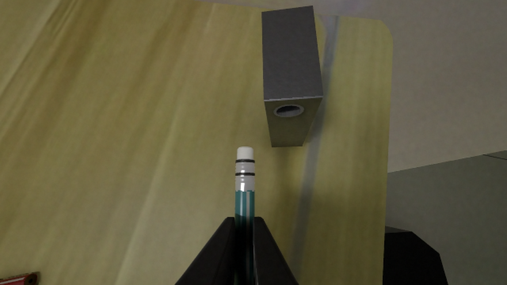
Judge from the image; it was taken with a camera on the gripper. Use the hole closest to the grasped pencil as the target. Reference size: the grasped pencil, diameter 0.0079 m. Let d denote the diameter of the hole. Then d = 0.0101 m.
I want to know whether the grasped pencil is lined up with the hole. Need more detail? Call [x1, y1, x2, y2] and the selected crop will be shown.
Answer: [170, 80, 330, 240]
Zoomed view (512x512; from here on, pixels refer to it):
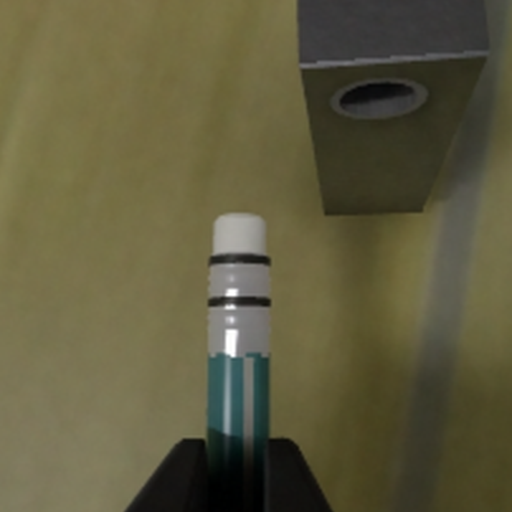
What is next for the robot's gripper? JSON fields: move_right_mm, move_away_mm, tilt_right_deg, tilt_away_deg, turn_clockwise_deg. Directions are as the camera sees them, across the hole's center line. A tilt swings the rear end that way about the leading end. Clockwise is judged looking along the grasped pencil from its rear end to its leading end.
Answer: {"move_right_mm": 18.4, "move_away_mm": -2.1, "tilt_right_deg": 1, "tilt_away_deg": -3, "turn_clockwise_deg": 0}
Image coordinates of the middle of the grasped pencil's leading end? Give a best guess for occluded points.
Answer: (240, 217)
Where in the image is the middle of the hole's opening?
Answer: (378, 100)
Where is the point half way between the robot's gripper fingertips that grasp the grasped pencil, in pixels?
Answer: (237, 480)
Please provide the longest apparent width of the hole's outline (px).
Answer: 79 px
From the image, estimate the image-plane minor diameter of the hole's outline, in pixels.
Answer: 33 px
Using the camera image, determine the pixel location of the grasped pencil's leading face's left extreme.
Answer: (214, 218)
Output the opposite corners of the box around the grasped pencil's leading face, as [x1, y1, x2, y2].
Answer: [214, 212, 265, 222]
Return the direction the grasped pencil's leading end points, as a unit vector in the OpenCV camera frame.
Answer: [0.00, -0.97, 0.23]
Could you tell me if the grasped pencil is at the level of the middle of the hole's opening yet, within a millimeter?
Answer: No
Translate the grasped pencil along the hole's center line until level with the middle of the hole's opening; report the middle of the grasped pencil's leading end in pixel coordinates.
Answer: (240, 111)
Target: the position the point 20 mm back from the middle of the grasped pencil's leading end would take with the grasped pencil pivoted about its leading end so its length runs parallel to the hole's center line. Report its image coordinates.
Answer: (239, 378)
